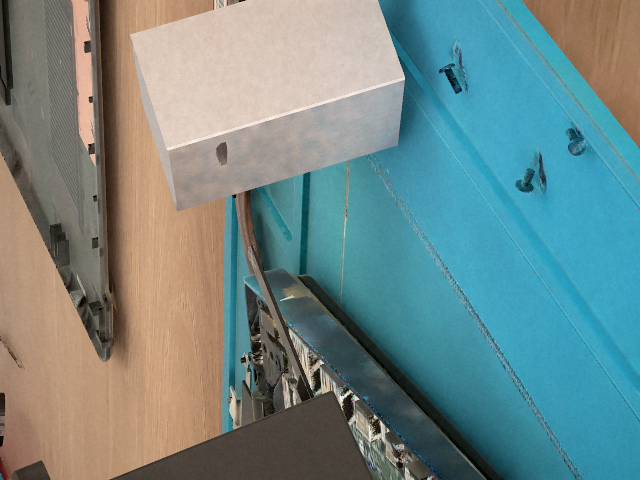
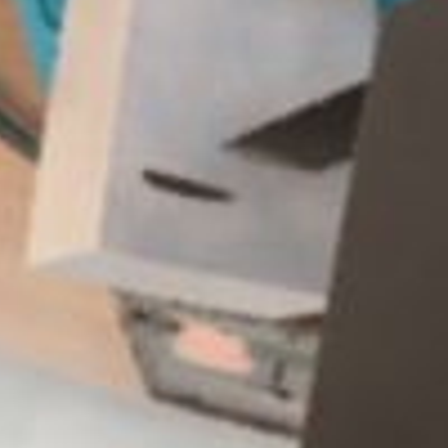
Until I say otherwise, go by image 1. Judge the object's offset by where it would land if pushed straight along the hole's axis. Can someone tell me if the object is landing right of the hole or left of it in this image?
It's landing left of it.

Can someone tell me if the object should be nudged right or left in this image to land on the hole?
It should be nudged right.

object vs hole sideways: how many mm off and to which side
0.7 mm, left

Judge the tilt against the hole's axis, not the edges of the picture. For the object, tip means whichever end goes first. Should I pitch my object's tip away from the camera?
Yes.

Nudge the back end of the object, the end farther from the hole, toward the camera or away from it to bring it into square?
Toward the camera

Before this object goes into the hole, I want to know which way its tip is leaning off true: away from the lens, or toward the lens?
Toward the lens

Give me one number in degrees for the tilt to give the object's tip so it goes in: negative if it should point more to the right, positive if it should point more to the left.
-3°

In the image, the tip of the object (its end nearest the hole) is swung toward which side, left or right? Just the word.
left

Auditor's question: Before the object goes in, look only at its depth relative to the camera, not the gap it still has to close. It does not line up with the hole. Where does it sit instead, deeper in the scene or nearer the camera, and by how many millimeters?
Nearer the camera, 1.8 mm

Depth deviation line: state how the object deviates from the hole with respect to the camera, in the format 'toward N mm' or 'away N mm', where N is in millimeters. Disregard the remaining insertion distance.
toward 1.8 mm

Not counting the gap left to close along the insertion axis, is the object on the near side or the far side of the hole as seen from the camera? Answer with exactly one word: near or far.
near
